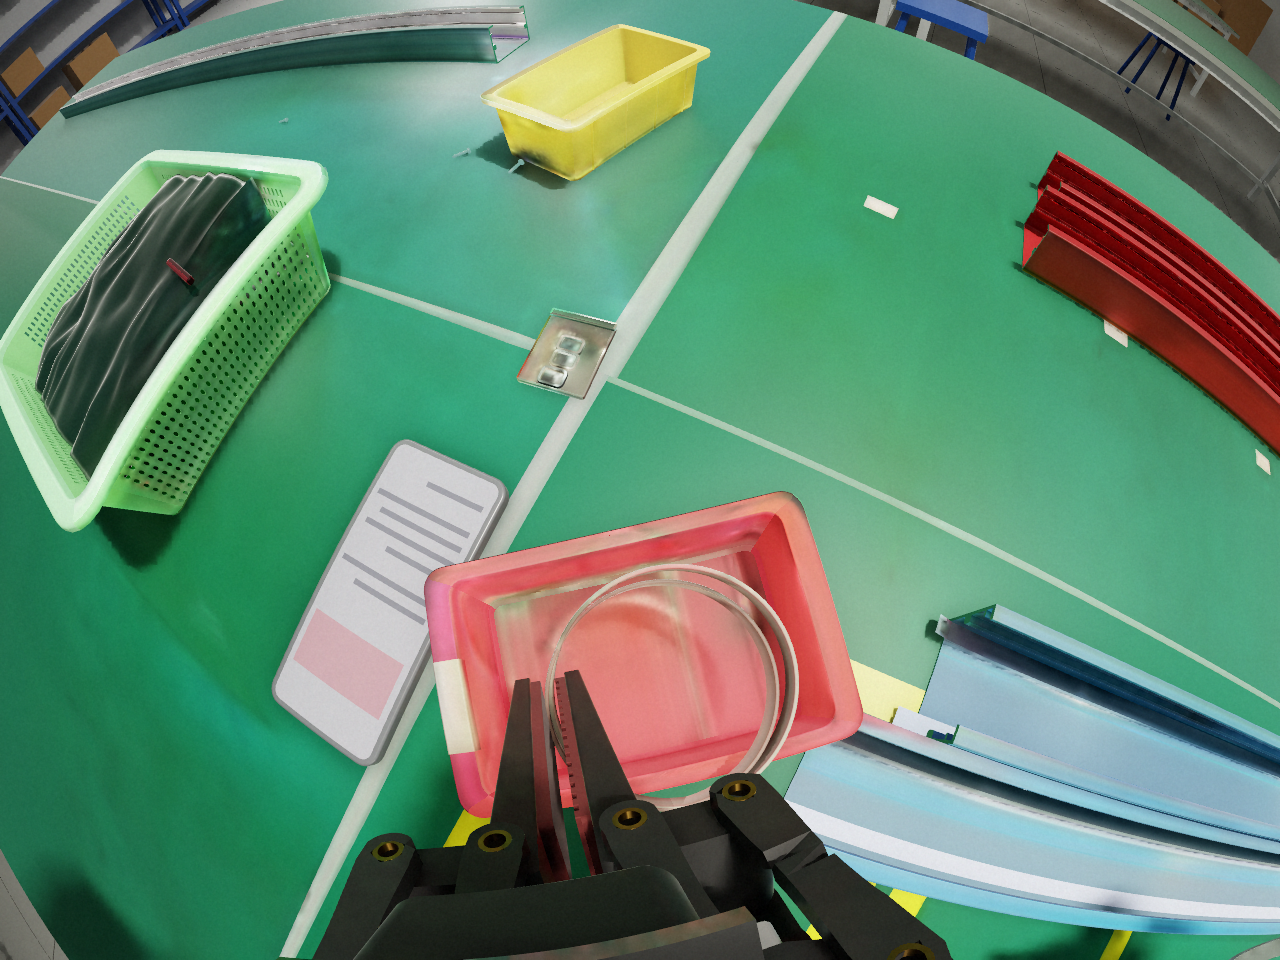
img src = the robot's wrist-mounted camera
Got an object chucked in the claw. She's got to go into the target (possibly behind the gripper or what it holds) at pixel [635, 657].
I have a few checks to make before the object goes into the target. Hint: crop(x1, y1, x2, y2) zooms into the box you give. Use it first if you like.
crop(310, 170, 1100, 960)
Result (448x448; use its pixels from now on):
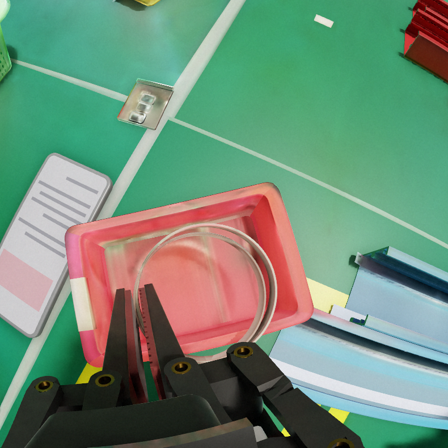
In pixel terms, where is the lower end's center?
(200, 296)
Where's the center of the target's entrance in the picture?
(184, 276)
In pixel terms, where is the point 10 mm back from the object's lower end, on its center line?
(203, 298)
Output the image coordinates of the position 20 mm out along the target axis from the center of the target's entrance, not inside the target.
(183, 274)
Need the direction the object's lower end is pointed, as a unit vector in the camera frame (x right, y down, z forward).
[-0.12, 0.26, 0.96]
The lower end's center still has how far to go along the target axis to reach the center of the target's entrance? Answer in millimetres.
Hard to tell from nearly end-on: probably 4 to 26 mm. A side view would help.
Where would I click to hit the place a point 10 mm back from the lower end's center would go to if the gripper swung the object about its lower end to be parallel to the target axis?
(200, 296)
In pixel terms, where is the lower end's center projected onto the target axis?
(183, 275)
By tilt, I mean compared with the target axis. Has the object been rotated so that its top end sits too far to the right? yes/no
yes
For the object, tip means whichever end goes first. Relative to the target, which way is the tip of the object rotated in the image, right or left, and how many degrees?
Left, 9 degrees
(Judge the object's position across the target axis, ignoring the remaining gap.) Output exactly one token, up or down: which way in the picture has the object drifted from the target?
down
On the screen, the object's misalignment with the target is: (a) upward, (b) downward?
(b) downward
